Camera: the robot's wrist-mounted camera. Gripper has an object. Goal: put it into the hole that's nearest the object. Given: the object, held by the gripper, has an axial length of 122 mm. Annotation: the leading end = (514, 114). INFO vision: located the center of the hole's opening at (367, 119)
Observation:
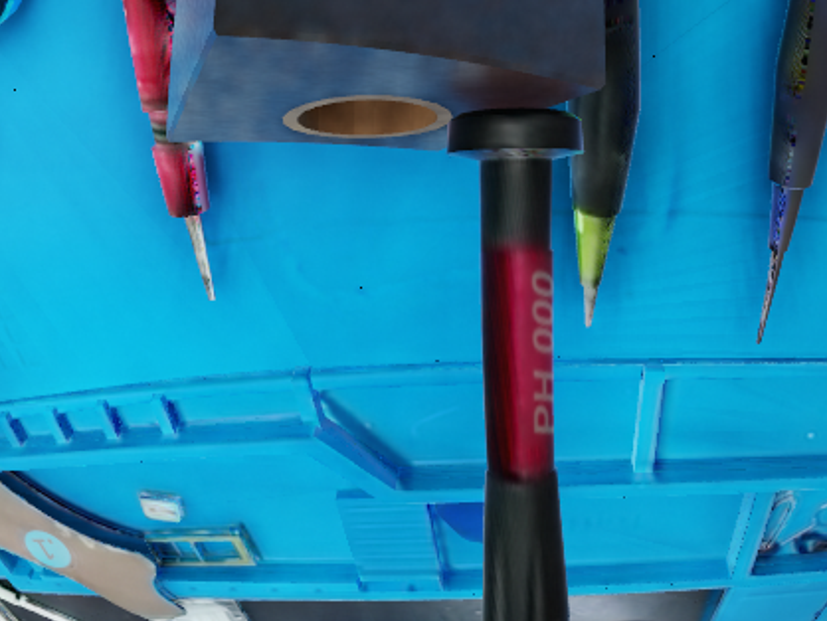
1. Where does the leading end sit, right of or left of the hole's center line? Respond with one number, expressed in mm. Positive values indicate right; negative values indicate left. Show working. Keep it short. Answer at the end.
Leading end at (514, 114), hole at (367, 119)
Gap along the axis ≈ 1.8 mm
Pushed straight in, it lands at (514, 98)
Its miss has a component of 147.2 px right
Scale that way ≈ 8.86 px/mm
Offset = 147.2 / 8.86 = 16.6 mm
Final answer: 16.6
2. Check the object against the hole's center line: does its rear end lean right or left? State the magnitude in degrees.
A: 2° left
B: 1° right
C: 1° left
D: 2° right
D
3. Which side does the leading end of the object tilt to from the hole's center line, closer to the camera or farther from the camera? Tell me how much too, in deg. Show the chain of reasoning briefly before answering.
Leading end at (514, 114)
50 mm back along its center line: (523, 532)
If it were straight, that would be at (516, 558)
The difference has a component of 22.2 px farther from the camera
At about 2.94 px/mm, that's 22.2 / 2.94 = 7.6 mm
Its rear end leans asin(7.6 / 50) = 9° that way, so its leading end points closer to the camera
Final answer: closer, 9°
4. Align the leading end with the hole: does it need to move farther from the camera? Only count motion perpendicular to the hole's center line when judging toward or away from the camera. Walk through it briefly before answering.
Leading end at (514, 114), hole at (367, 119)
Gap along the axis ≈ 1.8 mm
Pushed straight in, it lands at (514, 98)
Its miss has a component of 18.8 px closer to the camera
Scale that way ≈ 2.33 px/mm
Offset = 18.8 / 2.33 = 8.1 mm
Final answer: yes
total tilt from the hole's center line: 9°
